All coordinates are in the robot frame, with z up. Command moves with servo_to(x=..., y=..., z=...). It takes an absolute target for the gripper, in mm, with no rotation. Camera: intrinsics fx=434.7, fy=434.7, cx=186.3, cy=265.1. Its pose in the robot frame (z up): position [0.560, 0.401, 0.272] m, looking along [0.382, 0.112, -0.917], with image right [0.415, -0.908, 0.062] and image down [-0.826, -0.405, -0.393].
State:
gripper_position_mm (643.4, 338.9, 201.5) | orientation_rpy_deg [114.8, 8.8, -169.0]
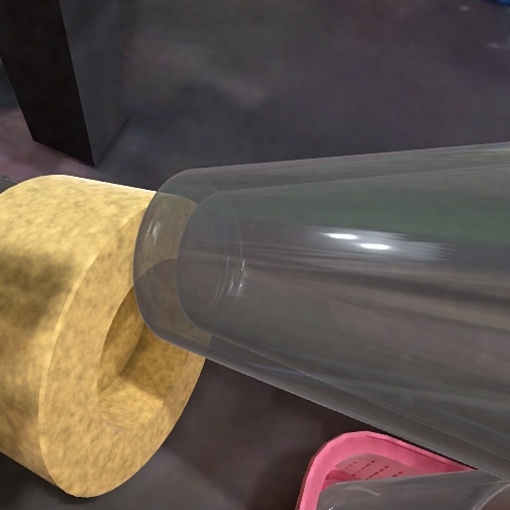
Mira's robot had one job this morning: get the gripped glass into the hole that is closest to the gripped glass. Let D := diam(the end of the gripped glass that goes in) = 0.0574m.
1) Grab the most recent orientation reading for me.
[114.8, 8.8, -169.0]
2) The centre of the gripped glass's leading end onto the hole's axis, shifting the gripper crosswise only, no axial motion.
servo_to(x=618.3, y=332.1, z=184.8)
